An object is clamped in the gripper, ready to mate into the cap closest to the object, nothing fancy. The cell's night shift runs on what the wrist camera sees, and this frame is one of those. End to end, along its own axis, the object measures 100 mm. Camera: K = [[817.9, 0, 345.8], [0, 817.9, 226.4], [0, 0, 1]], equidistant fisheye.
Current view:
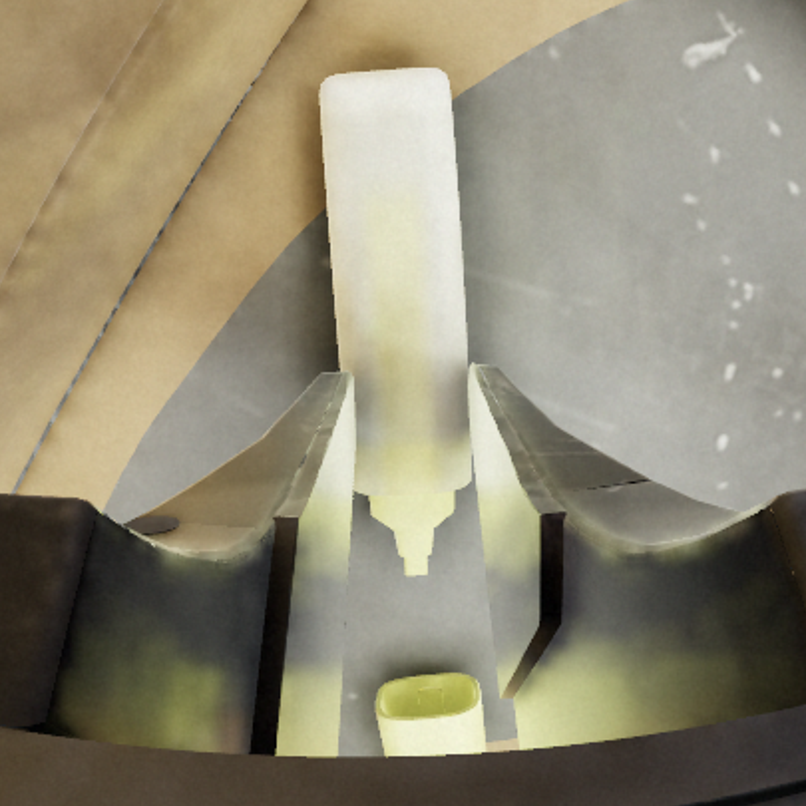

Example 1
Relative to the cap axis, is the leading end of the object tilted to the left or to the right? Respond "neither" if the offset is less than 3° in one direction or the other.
Left

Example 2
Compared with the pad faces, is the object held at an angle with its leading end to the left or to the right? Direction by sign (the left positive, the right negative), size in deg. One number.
-1.0

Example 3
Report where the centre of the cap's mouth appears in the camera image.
x=427, y=696

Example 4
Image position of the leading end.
x=416, y=573

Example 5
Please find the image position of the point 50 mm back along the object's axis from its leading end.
x=402, y=345

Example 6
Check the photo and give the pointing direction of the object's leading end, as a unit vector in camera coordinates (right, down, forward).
[0.08, 0.98, 0.16]

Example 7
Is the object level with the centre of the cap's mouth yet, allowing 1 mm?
No

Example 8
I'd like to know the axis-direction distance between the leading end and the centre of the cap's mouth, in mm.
34.8 mm

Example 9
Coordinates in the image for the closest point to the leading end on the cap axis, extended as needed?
x=408, y=574
